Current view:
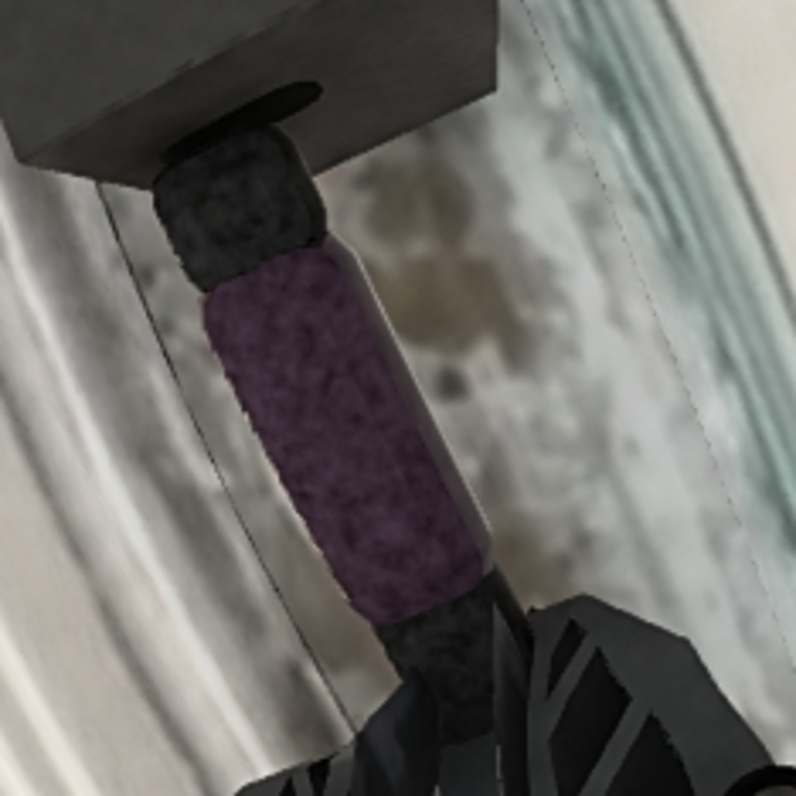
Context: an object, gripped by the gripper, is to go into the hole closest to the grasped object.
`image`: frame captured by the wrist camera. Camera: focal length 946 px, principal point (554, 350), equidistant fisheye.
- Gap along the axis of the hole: 0.9 mm
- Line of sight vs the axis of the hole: 75°
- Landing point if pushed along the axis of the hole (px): (207, 136)
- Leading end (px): (210, 142)
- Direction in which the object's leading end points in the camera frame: [-0.40, -0.89, -0.22]
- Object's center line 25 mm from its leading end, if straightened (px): (299, 337)
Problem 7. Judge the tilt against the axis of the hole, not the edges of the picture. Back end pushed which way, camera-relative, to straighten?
Toward the camera.
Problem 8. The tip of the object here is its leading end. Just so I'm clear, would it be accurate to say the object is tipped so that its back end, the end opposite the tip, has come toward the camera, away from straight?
No
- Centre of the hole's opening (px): (242, 124)
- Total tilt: 7°
